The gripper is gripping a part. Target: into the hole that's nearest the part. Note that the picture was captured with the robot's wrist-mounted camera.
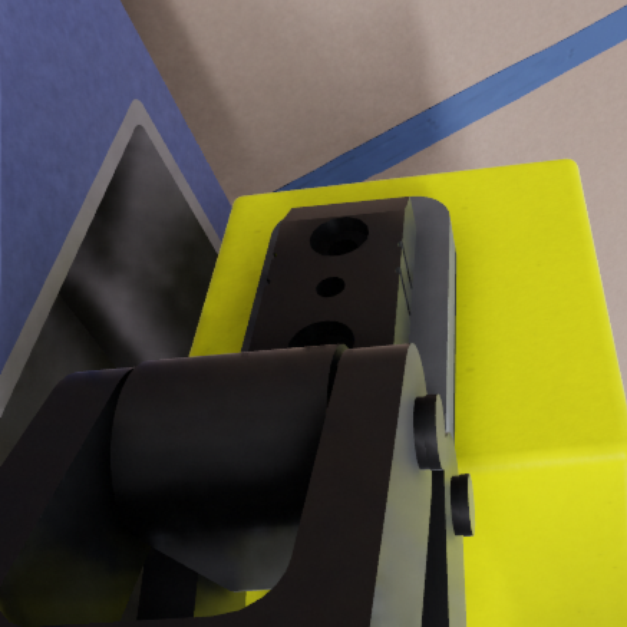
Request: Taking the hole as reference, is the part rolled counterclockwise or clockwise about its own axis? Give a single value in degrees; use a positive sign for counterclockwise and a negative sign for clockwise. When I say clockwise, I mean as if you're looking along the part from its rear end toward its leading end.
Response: -6

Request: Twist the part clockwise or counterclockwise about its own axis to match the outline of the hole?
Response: counterclockwise

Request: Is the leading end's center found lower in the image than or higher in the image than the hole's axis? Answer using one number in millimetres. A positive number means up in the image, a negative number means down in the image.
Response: -4

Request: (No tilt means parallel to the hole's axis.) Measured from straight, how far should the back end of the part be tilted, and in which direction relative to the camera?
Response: 7°, toward the camera

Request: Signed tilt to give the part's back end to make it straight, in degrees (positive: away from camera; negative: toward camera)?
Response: -7°

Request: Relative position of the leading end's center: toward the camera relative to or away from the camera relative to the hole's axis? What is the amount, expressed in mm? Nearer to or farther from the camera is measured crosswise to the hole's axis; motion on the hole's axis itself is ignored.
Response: away, 10 mm

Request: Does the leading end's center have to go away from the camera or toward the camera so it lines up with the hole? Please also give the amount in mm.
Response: toward, 10 mm
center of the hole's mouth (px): (170, 419)
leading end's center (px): (248, 446)
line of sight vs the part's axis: 72 degrees
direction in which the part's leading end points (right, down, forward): [-0.99, 0.12, 0.06]
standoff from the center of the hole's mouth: 6 mm
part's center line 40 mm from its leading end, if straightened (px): (538, 418)
